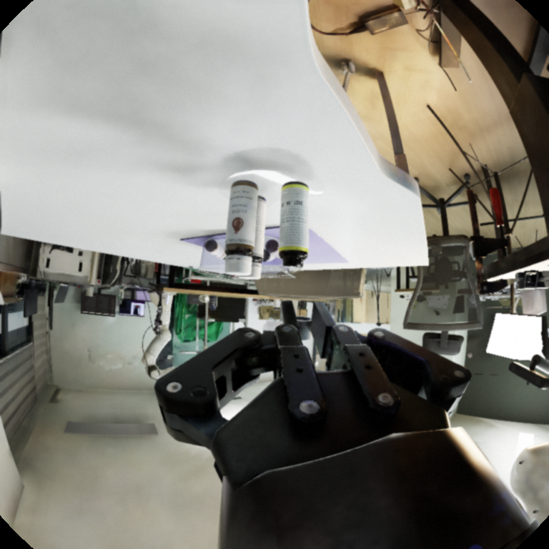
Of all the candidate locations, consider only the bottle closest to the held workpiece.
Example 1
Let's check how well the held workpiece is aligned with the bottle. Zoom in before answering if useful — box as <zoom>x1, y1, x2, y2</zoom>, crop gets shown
<zoom>230, 230, 350, 350</zoom>
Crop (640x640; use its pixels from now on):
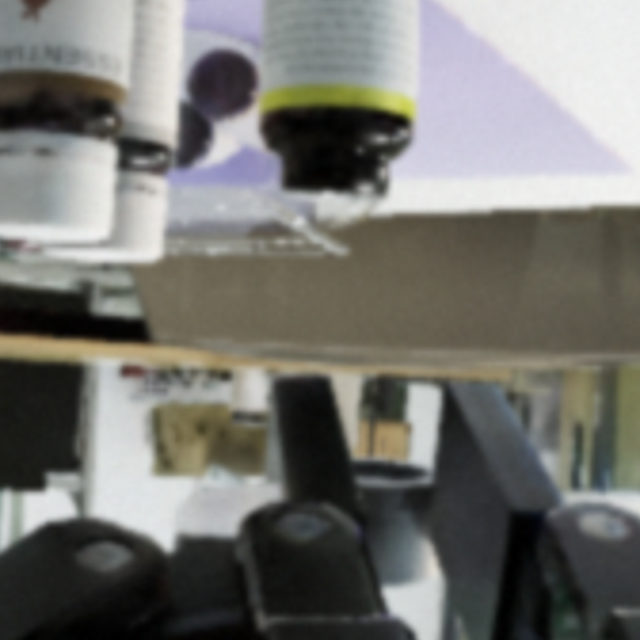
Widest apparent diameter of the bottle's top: 107 px
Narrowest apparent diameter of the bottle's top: 16 px

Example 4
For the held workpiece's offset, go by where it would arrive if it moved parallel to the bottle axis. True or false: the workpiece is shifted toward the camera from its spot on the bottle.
True

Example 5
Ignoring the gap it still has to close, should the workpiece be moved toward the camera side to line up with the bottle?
No
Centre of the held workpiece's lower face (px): [368, 470]
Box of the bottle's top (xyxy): [280, 185, 387, 202]

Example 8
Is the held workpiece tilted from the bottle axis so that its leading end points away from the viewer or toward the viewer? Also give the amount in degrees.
Toward, 6.4°

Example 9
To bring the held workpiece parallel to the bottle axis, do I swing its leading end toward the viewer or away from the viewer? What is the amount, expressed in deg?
Away, 6.4°
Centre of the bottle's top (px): [334, 194]
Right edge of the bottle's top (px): [388, 196]
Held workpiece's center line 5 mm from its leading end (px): [366, 506]
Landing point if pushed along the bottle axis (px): [380, 178]
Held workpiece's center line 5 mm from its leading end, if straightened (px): [367, 506]
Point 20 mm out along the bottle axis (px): [328, 328]
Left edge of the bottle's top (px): [280, 192]
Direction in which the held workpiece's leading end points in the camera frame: [0.05, -1.00, 0.00]
